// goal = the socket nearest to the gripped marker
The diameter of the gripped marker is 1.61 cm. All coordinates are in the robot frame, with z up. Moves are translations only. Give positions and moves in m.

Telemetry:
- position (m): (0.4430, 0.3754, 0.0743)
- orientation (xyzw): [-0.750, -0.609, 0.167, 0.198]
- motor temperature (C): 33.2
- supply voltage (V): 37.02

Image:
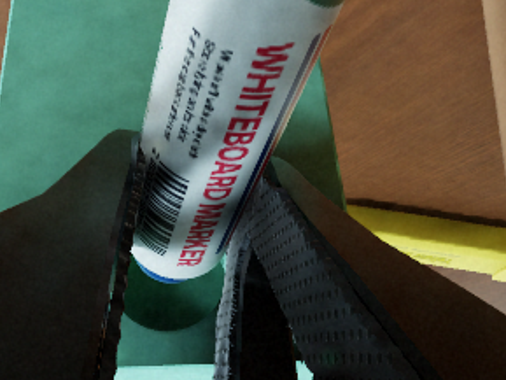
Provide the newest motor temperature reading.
33.2 C
